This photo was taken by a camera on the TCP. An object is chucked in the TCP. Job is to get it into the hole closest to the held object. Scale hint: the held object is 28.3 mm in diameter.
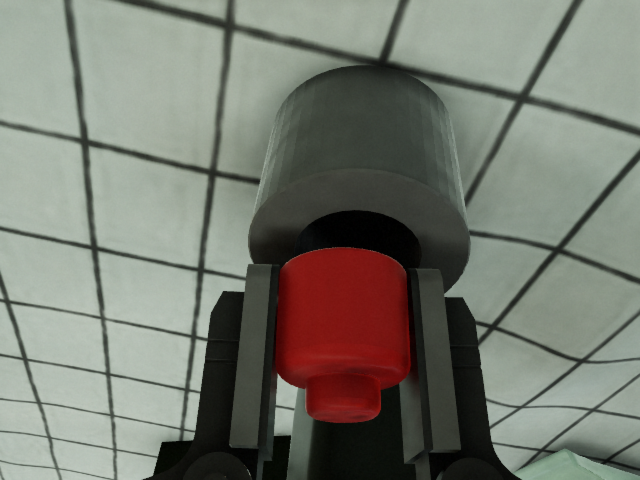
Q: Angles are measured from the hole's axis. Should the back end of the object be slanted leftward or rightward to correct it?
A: It should be slanted leftward.
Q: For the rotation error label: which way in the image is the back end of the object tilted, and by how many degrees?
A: Right, 3°
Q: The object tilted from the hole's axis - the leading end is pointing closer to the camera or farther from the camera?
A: Closer
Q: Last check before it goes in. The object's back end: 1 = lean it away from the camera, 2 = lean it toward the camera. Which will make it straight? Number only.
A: 2
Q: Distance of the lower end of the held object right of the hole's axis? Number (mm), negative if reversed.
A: -3.2
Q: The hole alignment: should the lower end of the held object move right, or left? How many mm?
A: 3.2 mm right
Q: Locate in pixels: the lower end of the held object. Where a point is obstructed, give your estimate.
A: (342, 276)
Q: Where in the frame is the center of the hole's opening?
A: (357, 256)
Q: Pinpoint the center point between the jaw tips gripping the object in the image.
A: (341, 310)
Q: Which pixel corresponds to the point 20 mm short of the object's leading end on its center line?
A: (342, 363)
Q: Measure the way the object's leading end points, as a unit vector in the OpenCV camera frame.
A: [0.02, -0.87, 0.50]
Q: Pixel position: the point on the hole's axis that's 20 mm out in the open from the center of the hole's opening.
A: (354, 328)
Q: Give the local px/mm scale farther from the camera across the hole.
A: 2.9
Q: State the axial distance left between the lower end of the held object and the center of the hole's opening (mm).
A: 6.7
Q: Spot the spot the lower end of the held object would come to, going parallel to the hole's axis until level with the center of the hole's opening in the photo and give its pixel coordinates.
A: (343, 253)
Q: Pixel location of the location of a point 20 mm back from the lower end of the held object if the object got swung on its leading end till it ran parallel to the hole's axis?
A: (337, 353)
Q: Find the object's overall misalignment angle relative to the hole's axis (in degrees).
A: 14
